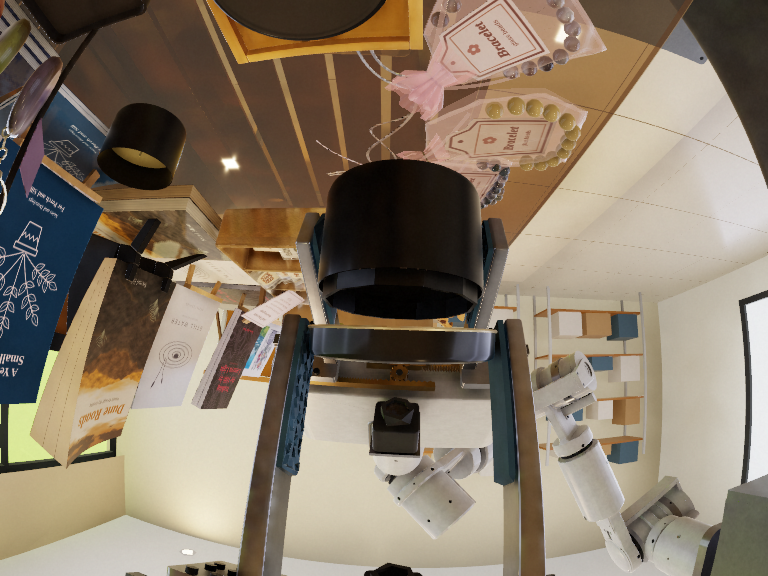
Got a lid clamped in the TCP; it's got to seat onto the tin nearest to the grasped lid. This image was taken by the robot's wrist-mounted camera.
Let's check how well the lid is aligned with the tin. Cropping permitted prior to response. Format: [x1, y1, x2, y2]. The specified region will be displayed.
[180, 140, 540, 500]
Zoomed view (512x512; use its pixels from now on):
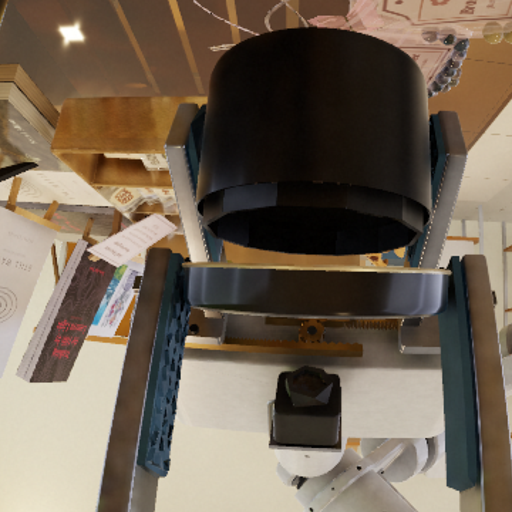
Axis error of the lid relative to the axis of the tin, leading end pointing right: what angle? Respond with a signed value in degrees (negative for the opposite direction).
-1
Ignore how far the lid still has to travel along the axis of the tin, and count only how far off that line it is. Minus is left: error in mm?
1.5 mm
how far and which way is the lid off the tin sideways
1.5 mm right
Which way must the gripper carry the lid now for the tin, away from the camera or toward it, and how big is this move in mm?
Away from the camera, 7.5 mm.
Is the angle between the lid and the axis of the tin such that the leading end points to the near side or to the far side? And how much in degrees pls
Near side, 8°
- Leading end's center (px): (316, 268)
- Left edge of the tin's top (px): (203, 230)
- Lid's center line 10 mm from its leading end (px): (315, 308)
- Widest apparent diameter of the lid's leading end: 269 px
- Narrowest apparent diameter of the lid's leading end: 8 px
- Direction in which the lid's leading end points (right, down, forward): [0.03, -0.99, 0.13]
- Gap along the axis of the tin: 10.1 mm
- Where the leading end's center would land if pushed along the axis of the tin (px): (318, 229)
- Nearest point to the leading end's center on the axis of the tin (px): (310, 273)
